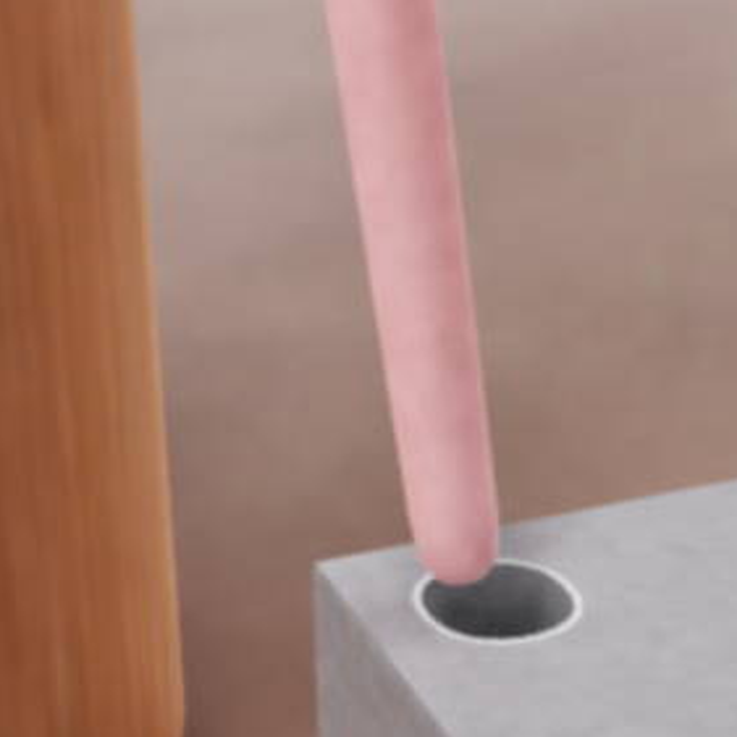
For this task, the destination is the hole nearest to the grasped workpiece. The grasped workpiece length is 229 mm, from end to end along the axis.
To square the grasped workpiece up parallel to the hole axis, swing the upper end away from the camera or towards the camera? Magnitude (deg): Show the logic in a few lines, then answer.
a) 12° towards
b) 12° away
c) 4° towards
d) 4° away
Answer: If it were straight, the grasped workpiece would be seen about 59° from end-on
It's seen about 63° from end-on
Its upper end leans 63 - 59 = 4° away from the camera, so its lower end points towards the camera
Final answer: c
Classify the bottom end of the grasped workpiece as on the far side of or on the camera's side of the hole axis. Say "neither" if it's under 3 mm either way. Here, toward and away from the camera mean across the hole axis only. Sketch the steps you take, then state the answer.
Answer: Lower end at [462, 580], hole at [496, 600]
Gap along the axis ≈ 0.9 mm
Pushed straight in, it lands at [462, 596]
Its miss has a component of 3.0 px away from the camera
Scale that way ≈ 10.24 px/mm
Offset = 3.0 / 10.24 = 0.3 mm
Final answer: neither
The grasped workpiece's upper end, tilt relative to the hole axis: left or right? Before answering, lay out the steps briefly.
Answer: Lower end at [462, 580]
20 mm back along its center line: [410, 211]
If it were straight, that would be at [462, 216]
The difference has a component of 53.1 px left
At about 21.99 px/mm, that's 53.1 / 21.99 = 2.4 mm
Its upper end leans asin(2.4 / 20) = 7° that way, so its lower end points right
Final answer: Left
